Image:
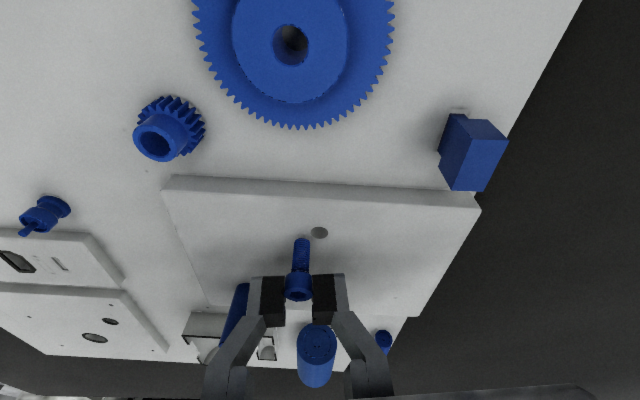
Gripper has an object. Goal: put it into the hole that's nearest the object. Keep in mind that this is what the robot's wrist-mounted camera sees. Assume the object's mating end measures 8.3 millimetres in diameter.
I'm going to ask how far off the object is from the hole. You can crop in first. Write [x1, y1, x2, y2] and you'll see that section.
[260, 200, 360, 300]
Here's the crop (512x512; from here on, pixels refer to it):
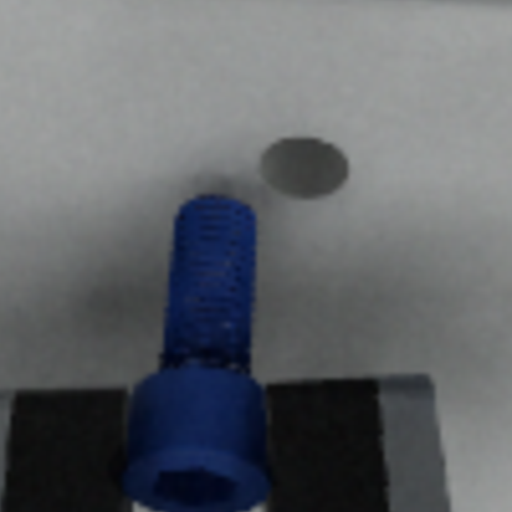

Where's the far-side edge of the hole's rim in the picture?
(299, 199)

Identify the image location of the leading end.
(216, 217)

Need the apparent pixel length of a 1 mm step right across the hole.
10.0

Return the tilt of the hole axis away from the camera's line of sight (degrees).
47

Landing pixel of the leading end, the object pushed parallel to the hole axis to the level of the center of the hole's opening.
(219, 191)

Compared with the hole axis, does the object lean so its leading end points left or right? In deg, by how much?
2° left

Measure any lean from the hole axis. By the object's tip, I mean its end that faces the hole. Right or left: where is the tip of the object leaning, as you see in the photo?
left

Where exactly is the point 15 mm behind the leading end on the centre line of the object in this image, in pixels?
(206, 348)

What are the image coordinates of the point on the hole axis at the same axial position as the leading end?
(301, 195)

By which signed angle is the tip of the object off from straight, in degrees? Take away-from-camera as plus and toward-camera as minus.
-4°

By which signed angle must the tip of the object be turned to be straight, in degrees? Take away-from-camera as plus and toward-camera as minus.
+4°

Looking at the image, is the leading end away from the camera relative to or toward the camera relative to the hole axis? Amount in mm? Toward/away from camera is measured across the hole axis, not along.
4.3 mm away

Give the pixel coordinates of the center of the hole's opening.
(303, 169)
